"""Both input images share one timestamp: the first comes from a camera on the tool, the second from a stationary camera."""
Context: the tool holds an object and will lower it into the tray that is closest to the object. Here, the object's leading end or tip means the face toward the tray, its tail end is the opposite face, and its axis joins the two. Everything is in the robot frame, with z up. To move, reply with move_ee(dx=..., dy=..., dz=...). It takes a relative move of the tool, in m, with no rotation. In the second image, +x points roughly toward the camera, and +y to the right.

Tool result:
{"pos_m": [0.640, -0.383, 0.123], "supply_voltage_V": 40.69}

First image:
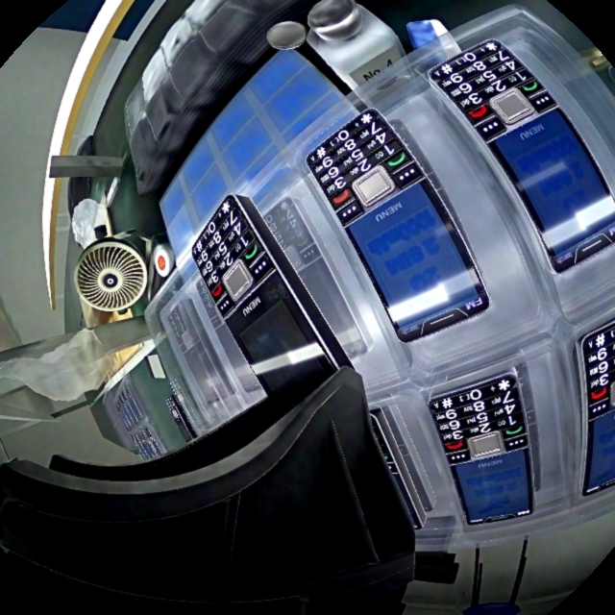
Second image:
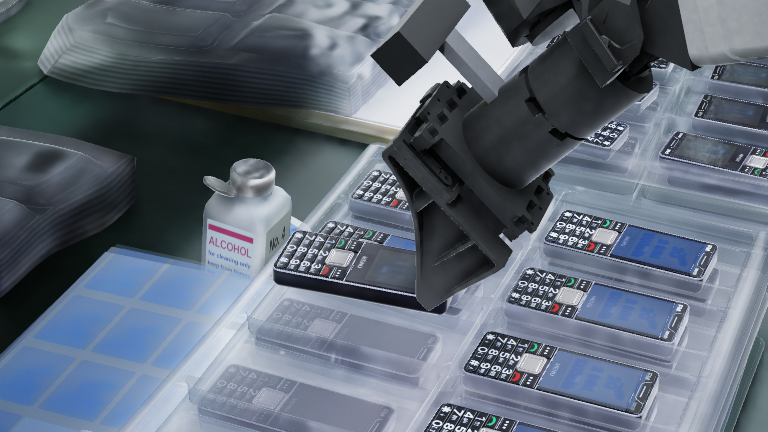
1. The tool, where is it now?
[0.640, -0.383, 0.123]
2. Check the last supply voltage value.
40.69 V
